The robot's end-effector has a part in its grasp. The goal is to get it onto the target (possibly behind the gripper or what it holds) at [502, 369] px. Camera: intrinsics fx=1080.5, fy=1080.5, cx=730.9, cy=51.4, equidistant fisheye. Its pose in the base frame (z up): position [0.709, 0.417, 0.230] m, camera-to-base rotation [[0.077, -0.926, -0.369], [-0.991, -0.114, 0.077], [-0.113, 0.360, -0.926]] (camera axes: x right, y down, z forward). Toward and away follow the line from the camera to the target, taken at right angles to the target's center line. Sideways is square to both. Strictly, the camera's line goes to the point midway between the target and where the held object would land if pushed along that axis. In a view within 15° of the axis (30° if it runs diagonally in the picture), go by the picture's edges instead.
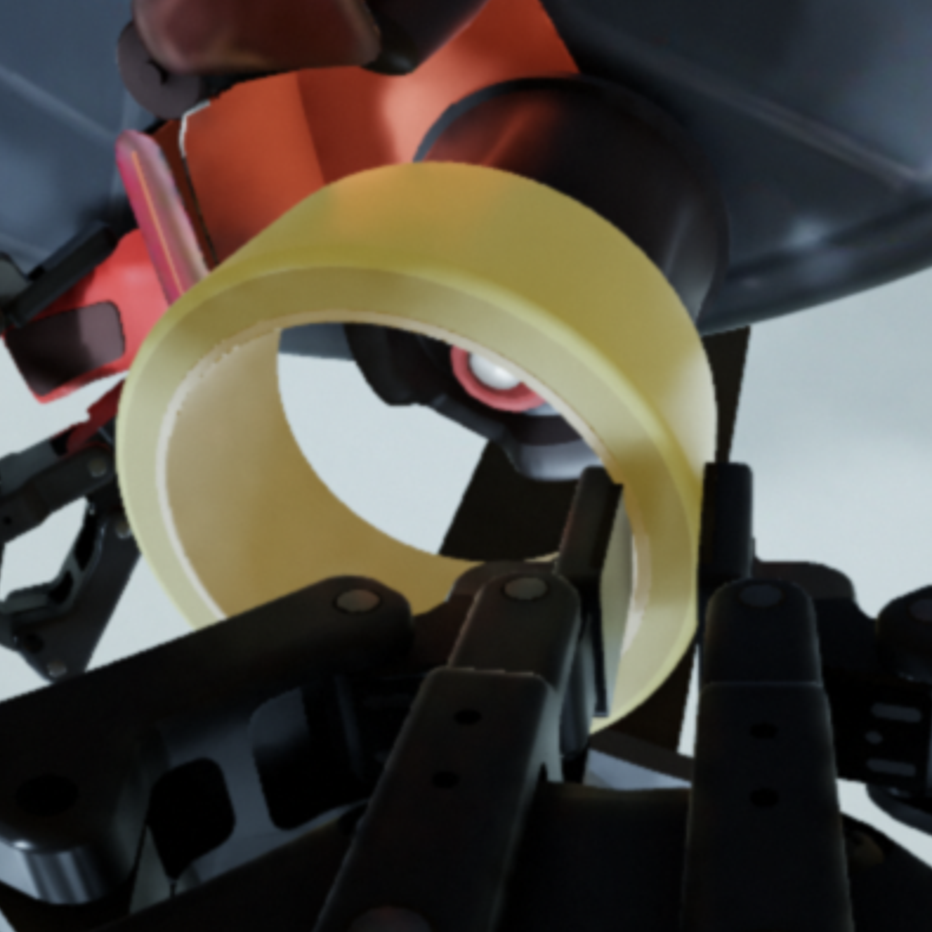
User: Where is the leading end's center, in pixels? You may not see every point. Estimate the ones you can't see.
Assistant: [460, 403]
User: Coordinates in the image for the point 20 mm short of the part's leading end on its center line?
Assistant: [434, 455]
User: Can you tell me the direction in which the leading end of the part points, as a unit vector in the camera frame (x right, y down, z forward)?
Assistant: [0.01, -0.16, 0.99]
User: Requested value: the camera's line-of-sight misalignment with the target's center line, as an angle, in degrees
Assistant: 42
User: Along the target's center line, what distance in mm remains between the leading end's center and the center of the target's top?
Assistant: 12 mm
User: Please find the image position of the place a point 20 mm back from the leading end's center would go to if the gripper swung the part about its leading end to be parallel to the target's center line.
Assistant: [426, 472]
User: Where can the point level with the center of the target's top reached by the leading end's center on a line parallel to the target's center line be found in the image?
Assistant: [478, 367]
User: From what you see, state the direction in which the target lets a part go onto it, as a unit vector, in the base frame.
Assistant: [0.00, 0.00, -1.00]
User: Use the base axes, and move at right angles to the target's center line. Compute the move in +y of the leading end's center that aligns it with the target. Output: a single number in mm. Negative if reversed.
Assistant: -5
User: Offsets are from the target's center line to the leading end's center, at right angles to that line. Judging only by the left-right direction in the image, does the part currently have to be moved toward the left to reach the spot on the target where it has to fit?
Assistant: No
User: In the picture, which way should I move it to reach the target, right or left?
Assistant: right
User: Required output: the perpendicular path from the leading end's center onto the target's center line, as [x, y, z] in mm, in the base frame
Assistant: [0.6, -5.1, 0.0]
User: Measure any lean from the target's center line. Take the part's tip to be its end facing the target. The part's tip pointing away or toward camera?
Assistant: away
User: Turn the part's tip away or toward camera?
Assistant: toward
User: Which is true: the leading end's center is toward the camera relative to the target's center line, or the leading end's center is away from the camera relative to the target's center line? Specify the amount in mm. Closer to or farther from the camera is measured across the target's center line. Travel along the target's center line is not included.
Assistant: 2 mm away
